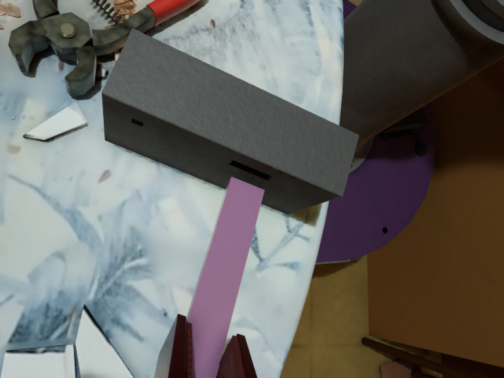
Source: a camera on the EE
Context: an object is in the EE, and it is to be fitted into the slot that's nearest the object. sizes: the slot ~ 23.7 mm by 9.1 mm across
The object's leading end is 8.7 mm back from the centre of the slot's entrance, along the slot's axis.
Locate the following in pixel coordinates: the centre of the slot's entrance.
(250, 170)
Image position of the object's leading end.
(246, 185)
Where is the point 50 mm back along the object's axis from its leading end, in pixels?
(221, 272)
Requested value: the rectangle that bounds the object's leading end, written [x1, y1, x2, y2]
[228, 176, 264, 193]
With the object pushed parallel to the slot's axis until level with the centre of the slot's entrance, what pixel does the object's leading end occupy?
(251, 170)
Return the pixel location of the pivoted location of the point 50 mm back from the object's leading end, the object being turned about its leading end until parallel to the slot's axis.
(216, 274)
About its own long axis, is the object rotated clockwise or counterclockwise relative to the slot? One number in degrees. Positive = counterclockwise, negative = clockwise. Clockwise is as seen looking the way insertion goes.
0
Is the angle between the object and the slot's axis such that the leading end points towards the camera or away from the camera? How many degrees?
away, 10°
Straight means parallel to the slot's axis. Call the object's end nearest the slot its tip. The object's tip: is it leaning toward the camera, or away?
away
